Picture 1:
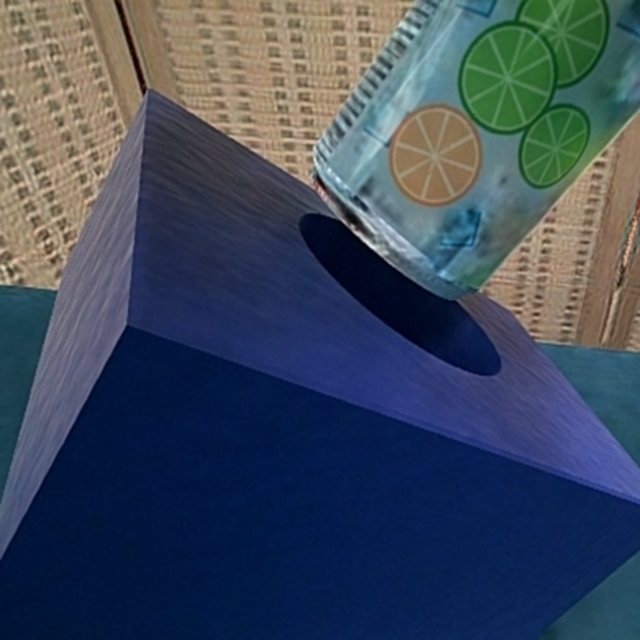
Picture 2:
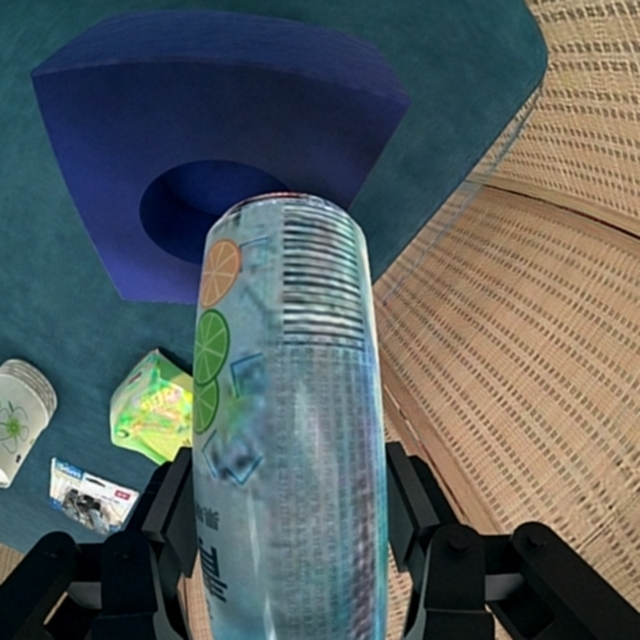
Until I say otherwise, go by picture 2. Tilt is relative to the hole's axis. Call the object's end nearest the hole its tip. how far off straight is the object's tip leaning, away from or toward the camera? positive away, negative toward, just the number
-3.6°
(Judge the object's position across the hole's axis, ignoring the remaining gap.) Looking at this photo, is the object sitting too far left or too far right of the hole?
It's sitting too far right.
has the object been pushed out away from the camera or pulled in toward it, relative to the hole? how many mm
pushed out away from the camera, 2 mm
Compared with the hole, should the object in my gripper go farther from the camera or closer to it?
It should go closer to the camera.
